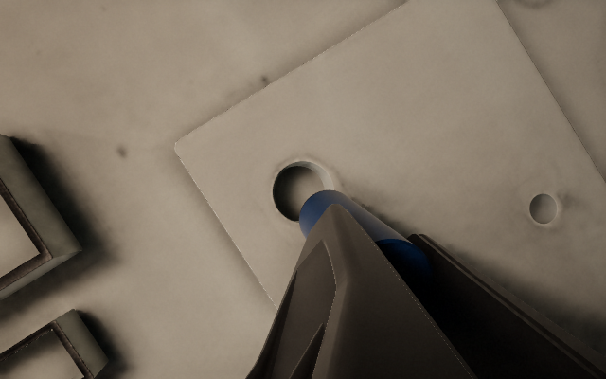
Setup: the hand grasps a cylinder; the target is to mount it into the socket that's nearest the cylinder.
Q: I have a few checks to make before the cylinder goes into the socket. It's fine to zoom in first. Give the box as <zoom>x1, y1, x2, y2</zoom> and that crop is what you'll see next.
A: <zoom>190, 110, 400, 320</zoom>
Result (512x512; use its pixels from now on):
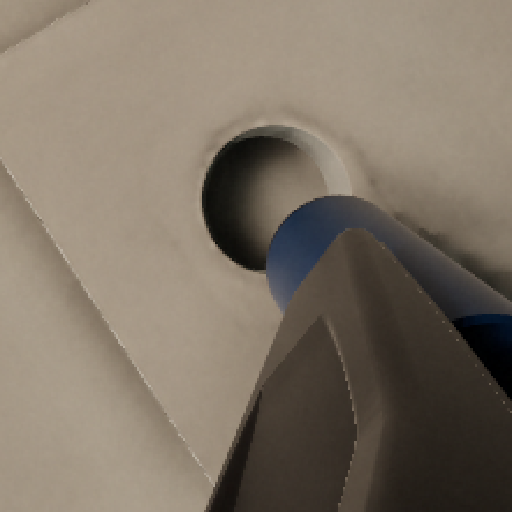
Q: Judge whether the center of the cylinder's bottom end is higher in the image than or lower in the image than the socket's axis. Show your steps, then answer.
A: Leading end at (336, 264), socket at (276, 199)
Gap along the axis ≈ 7.3 mm
Pushed straight in, it lands at (324, 262)
Its miss has a component of 62.5 px down in the image
Scale that way ≈ 8.61 px/mm
Offset = 62.5 / 8.61 = 7.3 mm
Answer: lower
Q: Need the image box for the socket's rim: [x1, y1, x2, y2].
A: [202, 126, 349, 273]
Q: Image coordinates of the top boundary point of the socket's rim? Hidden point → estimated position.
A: (276, 125)
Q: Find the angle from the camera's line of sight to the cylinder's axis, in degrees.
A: 17°
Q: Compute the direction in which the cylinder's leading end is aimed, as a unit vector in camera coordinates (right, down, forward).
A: [-0.14, -0.16, 0.98]
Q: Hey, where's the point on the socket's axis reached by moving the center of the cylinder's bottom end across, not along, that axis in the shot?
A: (285, 197)
